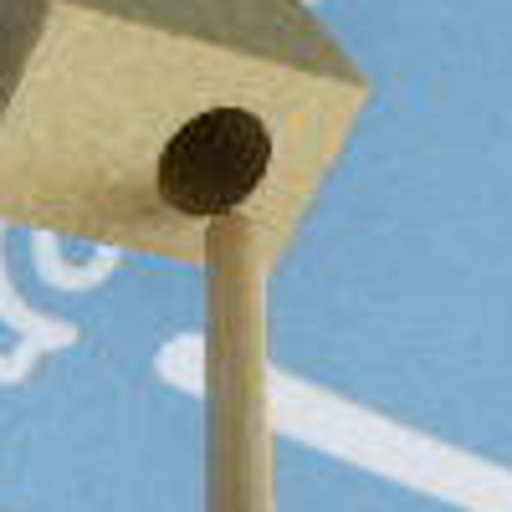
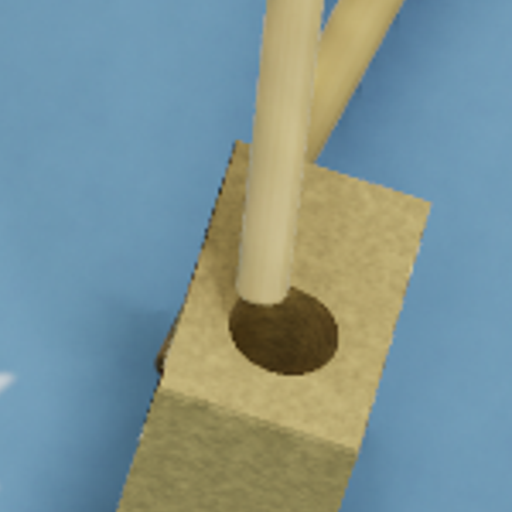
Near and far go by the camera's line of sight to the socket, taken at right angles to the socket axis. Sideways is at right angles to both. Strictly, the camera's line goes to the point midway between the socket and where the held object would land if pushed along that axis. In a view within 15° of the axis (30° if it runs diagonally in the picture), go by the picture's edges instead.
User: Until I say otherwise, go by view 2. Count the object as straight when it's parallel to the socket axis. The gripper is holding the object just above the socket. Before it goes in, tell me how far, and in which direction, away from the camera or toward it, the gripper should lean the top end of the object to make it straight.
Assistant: 21 degrees, toward the camera
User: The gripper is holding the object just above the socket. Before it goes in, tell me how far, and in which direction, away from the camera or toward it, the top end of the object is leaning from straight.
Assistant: 21 degrees, away from the camera
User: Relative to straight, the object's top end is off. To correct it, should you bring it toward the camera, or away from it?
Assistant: toward
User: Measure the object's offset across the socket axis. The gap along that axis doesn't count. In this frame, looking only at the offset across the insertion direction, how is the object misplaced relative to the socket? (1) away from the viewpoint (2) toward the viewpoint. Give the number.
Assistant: 2
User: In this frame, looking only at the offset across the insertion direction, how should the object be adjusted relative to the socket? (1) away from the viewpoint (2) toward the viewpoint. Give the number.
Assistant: 1
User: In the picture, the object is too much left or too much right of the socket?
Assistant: Too much left
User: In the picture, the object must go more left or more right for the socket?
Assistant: More right
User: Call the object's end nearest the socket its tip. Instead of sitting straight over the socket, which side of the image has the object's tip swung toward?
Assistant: Right
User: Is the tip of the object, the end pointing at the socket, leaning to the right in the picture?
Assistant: Yes
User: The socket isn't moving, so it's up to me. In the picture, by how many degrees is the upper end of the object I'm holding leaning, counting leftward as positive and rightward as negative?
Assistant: 10°
